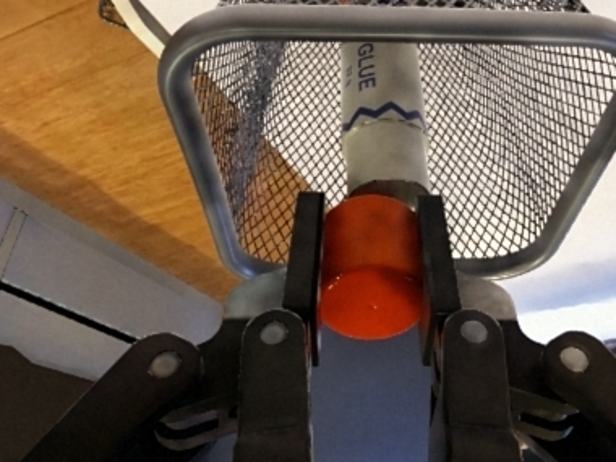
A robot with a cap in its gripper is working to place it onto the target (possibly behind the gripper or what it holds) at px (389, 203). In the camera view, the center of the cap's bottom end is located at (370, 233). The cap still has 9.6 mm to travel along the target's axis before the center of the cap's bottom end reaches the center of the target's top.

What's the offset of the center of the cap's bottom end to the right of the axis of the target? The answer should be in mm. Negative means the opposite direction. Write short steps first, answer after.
Leading end at (370, 233), target at (389, 203)
Gap along the axis ≈ 9.6 mm
Pushed straight on, it lands at (369, 203)
Its miss has a component of 19.7 px left
Scale that way ≈ 3.62 px/mm
Offset = 19.7 / 3.62 = 5.4 mm
Answer: -5.4

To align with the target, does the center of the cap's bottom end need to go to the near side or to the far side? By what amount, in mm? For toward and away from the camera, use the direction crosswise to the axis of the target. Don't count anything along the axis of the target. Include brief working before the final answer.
Leading end at (370, 233), target at (389, 203)
Gap along the axis ≈ 9.6 mm
Pushed straight on, it lands at (369, 203)
Its miss has a component of 0.4 px to the near side
Scale that way ≈ 2.04 px/mm
Offset = 0.4 / 2.04 = 0.2 mm
Answer: 0.2 mm to the far side

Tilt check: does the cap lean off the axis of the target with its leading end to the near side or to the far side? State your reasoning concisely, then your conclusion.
If it were straight, the cap would be seen about 59° from end-on
It's seen about 44° from end-on
Its rear end leans 59 - 44 = 15° to the near side, so its leading end points to the far side
Answer: far side

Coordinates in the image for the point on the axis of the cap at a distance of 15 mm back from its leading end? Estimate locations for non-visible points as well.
(371, 275)

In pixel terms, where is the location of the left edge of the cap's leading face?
(319, 236)

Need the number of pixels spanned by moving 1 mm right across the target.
3.6

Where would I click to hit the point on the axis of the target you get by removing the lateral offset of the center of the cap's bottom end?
(391, 232)
